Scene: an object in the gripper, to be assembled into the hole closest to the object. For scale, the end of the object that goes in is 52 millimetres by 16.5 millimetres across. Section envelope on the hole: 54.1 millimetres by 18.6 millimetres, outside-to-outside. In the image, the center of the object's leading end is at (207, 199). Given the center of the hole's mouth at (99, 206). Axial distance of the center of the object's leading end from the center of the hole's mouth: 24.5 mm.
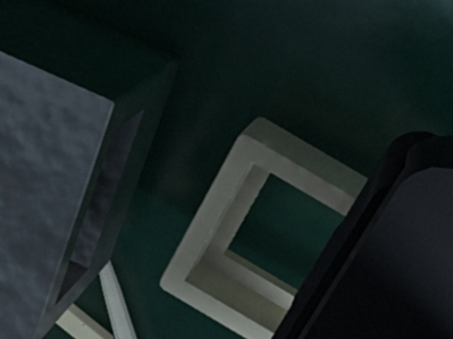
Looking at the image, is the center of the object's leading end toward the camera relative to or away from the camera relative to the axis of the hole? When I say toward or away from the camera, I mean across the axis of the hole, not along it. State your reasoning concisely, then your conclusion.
Leading end at (207, 199), hole at (99, 206)
Gap along the axis ≈ 24.5 mm
Pushed straight in, it lands at (127, 163)
Its miss has a component of 3.8 px away from the camera
Scale that way ≈ 0.89 px/mm
Offset = 3.8 / 0.89 = 4.3 mm
=> Away
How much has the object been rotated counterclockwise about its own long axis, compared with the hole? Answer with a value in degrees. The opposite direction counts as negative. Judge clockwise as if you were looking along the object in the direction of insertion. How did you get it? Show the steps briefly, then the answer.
Across its leading end, its midline runs from (168, 271) to (249, 122)
Matched to the hole, that would run from (170, 269) to (248, 123)
So it's rolled about 3° clockwise
=> -3
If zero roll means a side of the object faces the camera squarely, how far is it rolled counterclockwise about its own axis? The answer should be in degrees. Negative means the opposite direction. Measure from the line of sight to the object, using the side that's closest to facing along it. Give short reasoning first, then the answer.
Across its leading end, its midline runs from (168, 271) to (249, 122)
Square to the camera, that would run from (155, 284) to (256, 119)
So it's rolled about 29° counterclockwise
=> 29
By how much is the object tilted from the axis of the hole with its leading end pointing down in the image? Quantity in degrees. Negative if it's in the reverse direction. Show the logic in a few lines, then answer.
Leading end at (207, 199)
30 mm back along its center line: (301, 254)
If it were straight, that would be at (306, 243)
The difference has a component of 12.2 px down in the image
At about 3.74 px/mm, that's 12.2 / 3.74 = 3.3 mm
Its tail end leans asin(3.3 / 30) = 6° that way, so its leading end points up in the image
=> -6
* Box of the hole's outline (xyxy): [54, 108, 144, 306]
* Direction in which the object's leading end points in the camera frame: [-0.86, -0.50, 0.02]
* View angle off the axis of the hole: 76°
